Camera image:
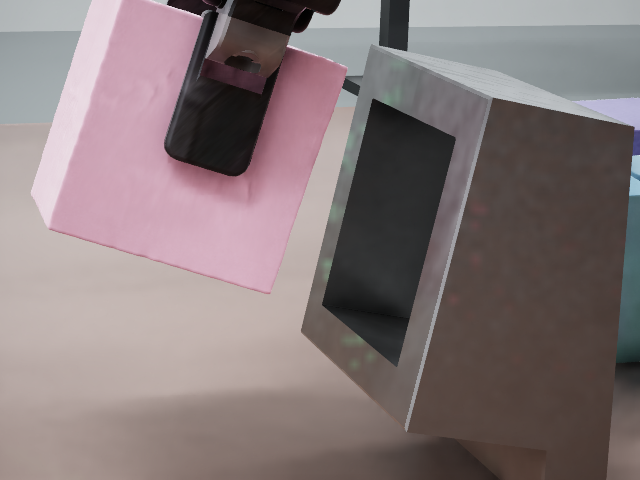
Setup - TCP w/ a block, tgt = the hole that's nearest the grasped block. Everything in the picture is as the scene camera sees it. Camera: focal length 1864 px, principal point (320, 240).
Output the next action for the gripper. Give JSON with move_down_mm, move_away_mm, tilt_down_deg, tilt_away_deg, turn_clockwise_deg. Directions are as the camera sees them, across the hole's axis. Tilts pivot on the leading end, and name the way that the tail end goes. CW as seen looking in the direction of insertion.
{"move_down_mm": 11.5, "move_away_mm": 2.8, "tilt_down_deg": 7, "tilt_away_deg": -6, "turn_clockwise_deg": 2}
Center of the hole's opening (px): (384, 226)
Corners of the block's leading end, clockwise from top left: (301, 47), (352, 68), (274, 299), (232, 253)
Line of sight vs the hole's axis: 67 deg
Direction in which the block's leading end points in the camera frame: [0.92, 0.28, 0.27]
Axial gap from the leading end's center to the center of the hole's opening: 32.1 mm
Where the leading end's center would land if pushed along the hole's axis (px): (396, 186)
